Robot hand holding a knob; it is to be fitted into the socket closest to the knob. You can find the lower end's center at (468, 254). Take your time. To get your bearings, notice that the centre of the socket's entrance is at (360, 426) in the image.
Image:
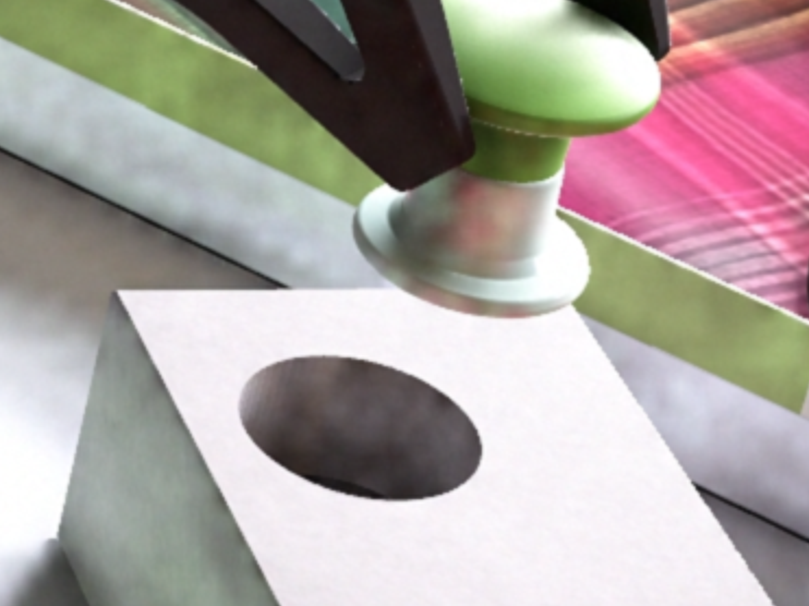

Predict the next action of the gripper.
Move the knob 8 mm left and 4 mm to the far side. Then guide it straight in.
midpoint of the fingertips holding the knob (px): (538, 123)
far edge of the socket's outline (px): (378, 363)
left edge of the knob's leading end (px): (351, 223)
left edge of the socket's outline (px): (239, 393)
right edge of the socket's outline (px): (481, 459)
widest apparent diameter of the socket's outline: 249 px
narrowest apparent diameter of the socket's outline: 134 px
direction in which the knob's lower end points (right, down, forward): [-0.21, 0.84, 0.50]
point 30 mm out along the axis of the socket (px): (410, 237)
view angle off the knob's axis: 60 degrees
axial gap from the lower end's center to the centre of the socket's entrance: 32 mm
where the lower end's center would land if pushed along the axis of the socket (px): (413, 456)
